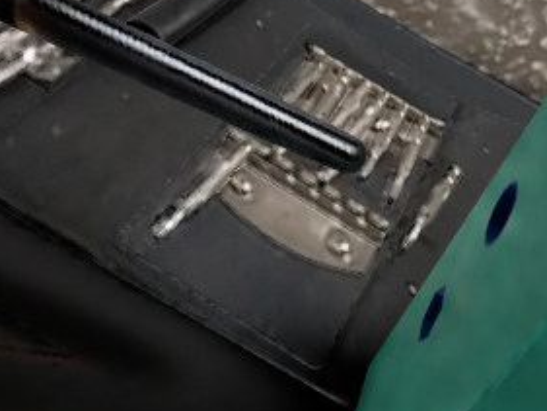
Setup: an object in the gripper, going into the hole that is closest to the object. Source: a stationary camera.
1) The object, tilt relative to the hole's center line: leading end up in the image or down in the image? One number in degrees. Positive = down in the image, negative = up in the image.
0
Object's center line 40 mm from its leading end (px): (104, 41)
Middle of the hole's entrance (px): (501, 213)
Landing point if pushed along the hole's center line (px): (493, 223)
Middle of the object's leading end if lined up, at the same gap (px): (372, 151)
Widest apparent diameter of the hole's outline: 65 px
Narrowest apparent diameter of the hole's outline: 17 px
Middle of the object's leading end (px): (366, 162)
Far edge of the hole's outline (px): (493, 210)
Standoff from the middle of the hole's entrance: 20 mm
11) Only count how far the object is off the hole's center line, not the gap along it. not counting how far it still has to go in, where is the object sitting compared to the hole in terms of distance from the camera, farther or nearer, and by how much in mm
farther, 2 mm
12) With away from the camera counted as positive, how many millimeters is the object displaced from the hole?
2 mm
